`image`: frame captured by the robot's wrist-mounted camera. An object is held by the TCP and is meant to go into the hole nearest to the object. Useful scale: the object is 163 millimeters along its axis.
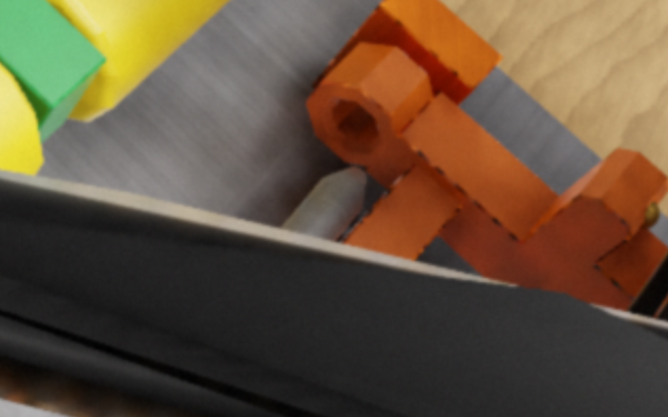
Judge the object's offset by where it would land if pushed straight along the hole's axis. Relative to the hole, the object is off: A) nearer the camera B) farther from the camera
A
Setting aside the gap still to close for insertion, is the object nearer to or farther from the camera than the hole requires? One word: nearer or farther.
nearer
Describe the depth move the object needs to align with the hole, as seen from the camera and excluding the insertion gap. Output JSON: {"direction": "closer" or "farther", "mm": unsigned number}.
{"direction": "farther", "mm": 2.8}
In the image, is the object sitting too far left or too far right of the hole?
Right
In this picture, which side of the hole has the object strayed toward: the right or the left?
It has strayed toward the right.
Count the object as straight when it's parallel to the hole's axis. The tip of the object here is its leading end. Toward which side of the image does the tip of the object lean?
Left
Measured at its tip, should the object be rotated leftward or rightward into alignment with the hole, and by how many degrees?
Rightward, 2°
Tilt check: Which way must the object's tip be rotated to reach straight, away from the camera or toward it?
The tip must be rotated 12° toward the camera.
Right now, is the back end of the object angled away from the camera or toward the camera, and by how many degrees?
Toward the camera, 12 degrees
